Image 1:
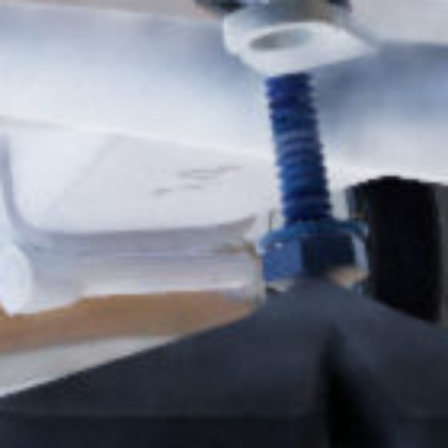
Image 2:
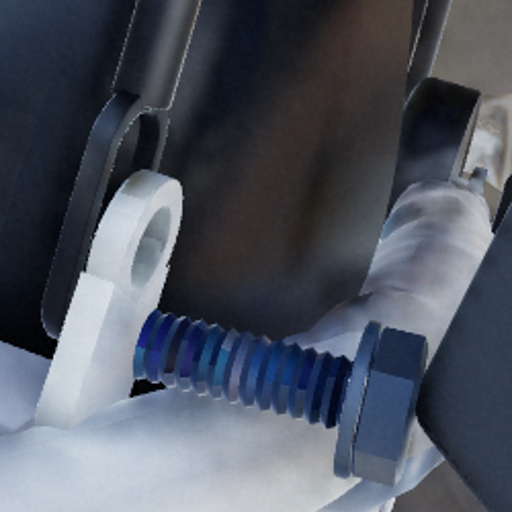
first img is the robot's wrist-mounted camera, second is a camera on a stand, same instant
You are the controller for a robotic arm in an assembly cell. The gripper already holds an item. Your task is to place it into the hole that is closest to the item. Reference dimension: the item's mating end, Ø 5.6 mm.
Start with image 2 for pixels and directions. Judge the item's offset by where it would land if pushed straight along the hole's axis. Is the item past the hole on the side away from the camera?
No
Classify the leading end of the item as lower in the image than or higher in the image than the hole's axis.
lower
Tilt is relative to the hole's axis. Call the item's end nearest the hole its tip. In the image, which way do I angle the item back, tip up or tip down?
Tip up
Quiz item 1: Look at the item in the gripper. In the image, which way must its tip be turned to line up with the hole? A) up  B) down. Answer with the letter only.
A
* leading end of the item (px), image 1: (287, 81)
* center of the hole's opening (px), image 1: (281, 39)
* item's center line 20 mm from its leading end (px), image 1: (315, 263)
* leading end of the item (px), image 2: (147, 343)
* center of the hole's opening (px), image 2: (151, 247)
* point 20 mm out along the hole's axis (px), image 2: (380, 321)
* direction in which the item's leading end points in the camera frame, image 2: [-0.97, -0.20, 0.16]
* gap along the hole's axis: 2.7 mm
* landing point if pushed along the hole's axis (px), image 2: (116, 333)
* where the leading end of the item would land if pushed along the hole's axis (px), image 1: (284, 58)
